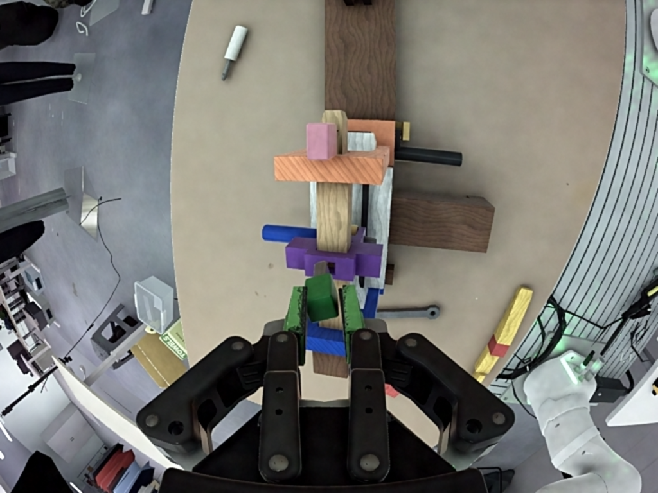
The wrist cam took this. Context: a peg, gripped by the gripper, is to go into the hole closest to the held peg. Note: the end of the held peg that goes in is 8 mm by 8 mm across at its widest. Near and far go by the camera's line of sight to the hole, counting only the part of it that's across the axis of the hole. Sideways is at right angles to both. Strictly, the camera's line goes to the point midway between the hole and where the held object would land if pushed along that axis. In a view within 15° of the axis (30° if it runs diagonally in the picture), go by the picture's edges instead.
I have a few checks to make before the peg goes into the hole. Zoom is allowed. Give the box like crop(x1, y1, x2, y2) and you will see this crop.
crop(260, 200, 360, 300)
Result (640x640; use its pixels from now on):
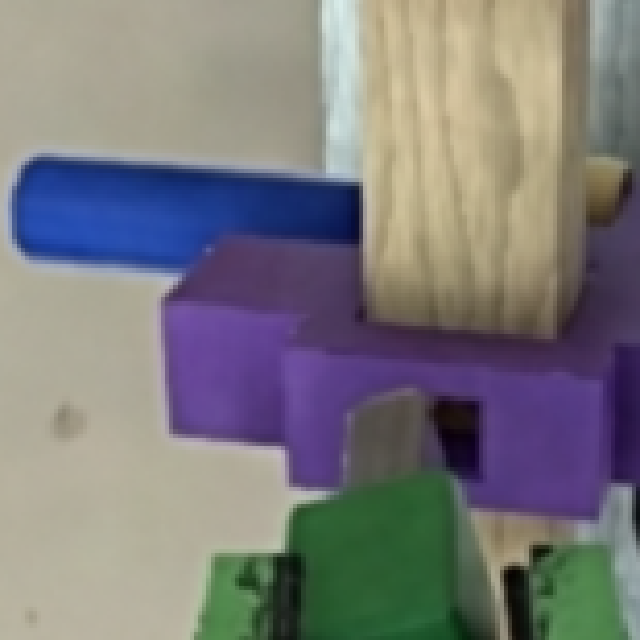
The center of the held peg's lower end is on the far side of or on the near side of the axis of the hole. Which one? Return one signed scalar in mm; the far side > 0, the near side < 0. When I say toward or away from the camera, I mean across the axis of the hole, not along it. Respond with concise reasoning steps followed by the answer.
Leading end at [397, 413], hole at [439, 435]
Gap along the axis ≈ 9.4 mm
Pushed straight in, it lands at [419, 374]
Its miss has a component of 43.5 px to the near side
Scale that way ≈ 7.91 px/mm
Offset = 43.5 / 7.91 = 5.5 mm
So: -5.5
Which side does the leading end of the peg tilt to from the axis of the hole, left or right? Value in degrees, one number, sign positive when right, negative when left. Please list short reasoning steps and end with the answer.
Leading end at [397, 413]
30 mm back along its center line: [392, 563]
If it were straight, that would be at [313, 560]
The difference has a component of 71.6 px right
At about 11.09 px/mm, that's 71.6 / 11.09 = 6.5 mm
Its back end leans asin(6.5 / 30) = 13° that way, so its leading end points left
So: -13
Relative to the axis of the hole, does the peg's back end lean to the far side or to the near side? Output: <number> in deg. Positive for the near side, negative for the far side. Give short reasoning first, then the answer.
Leading end at [397, 413]
30 mm back along its center line: [392, 563]
If it were straight, that would be at [313, 560]
The difference has a component of 29.1 px to the near side
At about 9.0 px/mm, that's 29.1 / 9.0 = 3.2 mm
Its back end leans asin(3.2 / 30) = 6° that way, so its leading end points to the far side
So: +6
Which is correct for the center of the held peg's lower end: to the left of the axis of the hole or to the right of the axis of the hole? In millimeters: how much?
left, 5.1 mm
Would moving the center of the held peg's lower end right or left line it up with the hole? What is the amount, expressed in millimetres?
right, 5.1 mm
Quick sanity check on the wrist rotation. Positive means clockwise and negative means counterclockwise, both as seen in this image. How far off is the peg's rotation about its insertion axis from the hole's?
-16°
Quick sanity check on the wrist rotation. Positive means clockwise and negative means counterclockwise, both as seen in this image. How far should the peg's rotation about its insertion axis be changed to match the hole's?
16°
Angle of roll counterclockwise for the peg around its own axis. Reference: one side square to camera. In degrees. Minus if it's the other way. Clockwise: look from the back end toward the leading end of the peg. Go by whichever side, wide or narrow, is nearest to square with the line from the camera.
+18
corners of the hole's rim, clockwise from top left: [398, 393], [481, 401], [481, 477], [399, 467]
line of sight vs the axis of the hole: 31 degrees
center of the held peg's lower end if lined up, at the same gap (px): [418, 475]
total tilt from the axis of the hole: 14 degrees
